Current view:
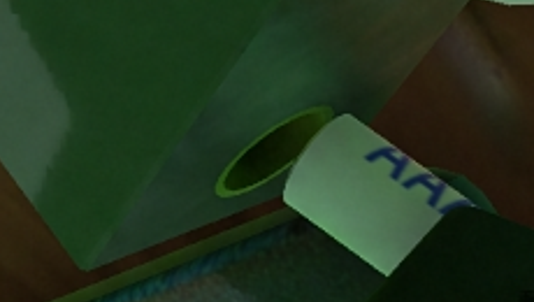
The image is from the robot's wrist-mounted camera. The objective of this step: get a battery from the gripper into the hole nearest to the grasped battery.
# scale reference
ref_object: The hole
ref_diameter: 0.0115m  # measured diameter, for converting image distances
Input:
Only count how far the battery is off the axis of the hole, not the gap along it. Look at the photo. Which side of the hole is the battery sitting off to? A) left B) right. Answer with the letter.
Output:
B
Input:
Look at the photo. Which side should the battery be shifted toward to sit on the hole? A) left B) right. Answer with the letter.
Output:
A
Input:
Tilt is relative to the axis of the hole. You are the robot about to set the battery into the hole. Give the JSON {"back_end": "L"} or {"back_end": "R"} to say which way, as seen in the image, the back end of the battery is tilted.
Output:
{"back_end": "R"}
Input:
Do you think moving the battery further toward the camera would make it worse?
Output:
No
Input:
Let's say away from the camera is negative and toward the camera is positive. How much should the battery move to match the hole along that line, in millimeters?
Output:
+1.7 mm
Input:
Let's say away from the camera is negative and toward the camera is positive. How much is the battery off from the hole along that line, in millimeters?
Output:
-1.7 mm
